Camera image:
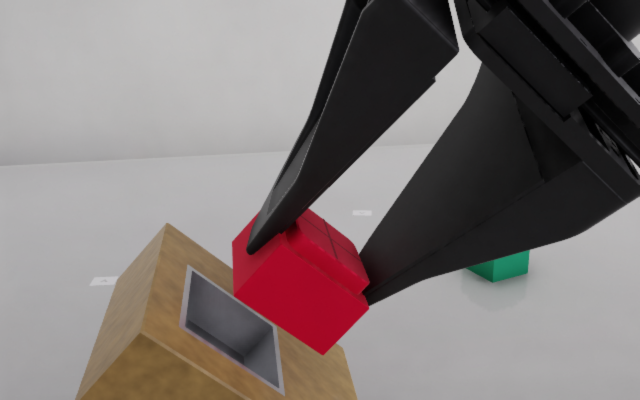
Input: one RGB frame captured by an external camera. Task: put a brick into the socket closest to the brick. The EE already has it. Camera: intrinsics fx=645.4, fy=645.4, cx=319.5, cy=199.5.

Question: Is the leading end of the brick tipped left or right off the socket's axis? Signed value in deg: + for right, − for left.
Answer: 0
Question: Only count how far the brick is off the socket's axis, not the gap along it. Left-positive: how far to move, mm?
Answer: 3 mm
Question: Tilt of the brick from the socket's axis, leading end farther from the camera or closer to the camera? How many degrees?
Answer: 1° farther
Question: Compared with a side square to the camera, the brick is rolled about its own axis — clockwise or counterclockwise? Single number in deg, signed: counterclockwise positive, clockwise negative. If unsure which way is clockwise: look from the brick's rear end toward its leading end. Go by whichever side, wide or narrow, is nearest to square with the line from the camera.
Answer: 24
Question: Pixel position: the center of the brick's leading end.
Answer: (275,296)
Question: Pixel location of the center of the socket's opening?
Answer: (233,326)
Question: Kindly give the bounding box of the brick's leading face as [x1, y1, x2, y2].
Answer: [231, 241, 323, 356]
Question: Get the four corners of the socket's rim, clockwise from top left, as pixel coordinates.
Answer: (192,270), (272,326), (279,388), (185,326)
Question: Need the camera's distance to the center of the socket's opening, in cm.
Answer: 19.5 cm
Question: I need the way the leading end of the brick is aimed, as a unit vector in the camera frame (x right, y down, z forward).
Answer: [-0.66, 0.72, 0.21]
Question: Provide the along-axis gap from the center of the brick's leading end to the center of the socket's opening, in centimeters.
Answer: 1.5
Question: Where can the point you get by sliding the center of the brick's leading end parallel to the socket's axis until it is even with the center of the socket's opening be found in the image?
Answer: (241,332)
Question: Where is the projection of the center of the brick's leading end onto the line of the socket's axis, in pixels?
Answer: (266,290)
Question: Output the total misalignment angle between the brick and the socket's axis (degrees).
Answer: 1
